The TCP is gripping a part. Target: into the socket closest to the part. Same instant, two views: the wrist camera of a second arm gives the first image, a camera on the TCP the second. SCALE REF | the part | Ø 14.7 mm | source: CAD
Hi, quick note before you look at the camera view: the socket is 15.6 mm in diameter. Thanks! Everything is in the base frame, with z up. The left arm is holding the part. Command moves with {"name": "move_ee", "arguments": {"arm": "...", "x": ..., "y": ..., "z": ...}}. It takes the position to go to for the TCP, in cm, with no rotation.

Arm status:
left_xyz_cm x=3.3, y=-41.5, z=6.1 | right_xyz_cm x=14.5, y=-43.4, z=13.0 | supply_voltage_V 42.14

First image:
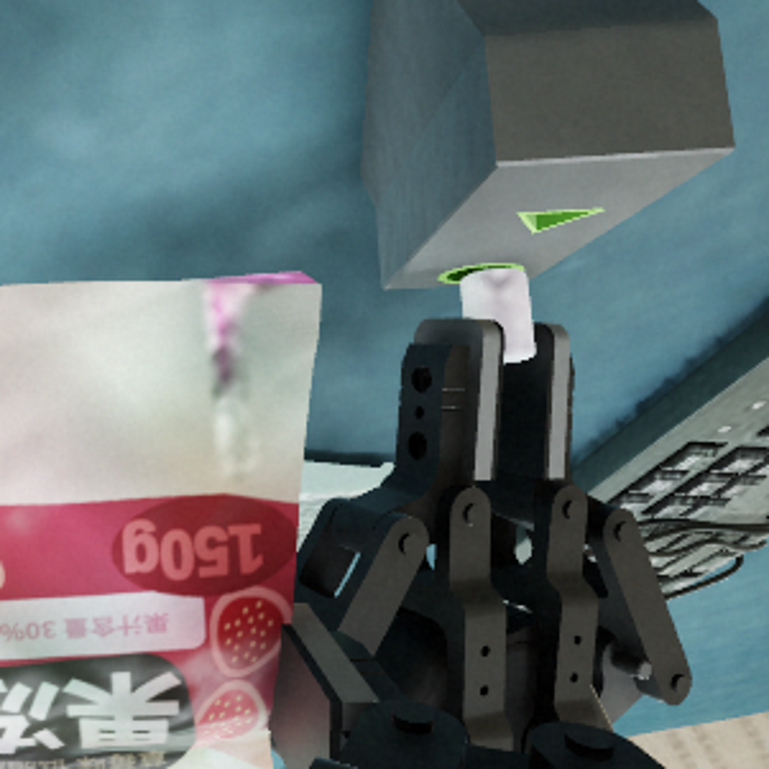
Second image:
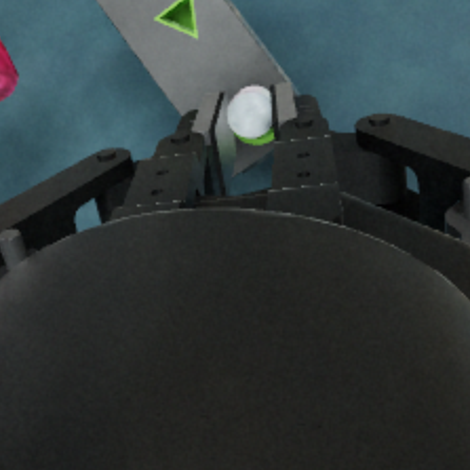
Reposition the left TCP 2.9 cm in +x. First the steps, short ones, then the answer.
Now at x=3.3, y=-41.5, z=6.1
Move by x=2.9, y=0.0, z=0.0
x: 3.3 + 2.9 = 6.2
y: -41.5 + 0.0 = -41.5
z: 6.1 + 0.0 = 6.1
Final answer: {"name": "move_ee", "arguments": {"arm": "left", "x": 6.2, "y": -41.5, "z": 6.1}}
